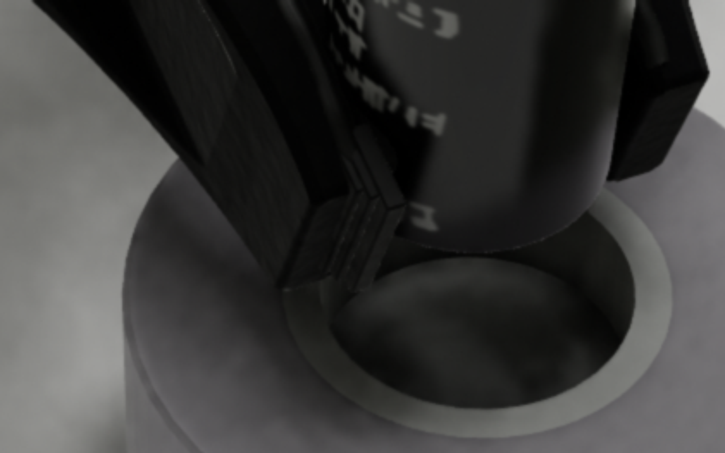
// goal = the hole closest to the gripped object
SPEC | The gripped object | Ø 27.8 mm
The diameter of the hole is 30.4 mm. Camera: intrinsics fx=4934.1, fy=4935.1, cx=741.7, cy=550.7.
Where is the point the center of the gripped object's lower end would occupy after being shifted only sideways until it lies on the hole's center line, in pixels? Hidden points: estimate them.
(484, 158)
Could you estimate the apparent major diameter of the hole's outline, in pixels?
315 px
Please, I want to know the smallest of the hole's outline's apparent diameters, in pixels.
231 px
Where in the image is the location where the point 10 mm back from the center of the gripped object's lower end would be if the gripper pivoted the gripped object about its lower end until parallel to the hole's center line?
(465, 73)
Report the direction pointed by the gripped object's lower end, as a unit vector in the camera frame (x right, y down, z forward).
[-0.13, 0.61, 0.78]
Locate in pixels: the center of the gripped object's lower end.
(462, 149)
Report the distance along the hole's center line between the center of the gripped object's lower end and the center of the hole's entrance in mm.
18 mm
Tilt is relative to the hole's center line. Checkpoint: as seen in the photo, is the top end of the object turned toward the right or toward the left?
right
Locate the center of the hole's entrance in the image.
(477, 290)
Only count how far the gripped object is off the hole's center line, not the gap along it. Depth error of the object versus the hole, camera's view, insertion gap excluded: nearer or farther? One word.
farther
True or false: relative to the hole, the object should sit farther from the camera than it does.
False
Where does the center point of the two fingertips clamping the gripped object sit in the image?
(493, 172)
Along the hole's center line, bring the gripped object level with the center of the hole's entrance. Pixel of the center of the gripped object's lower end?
(456, 280)
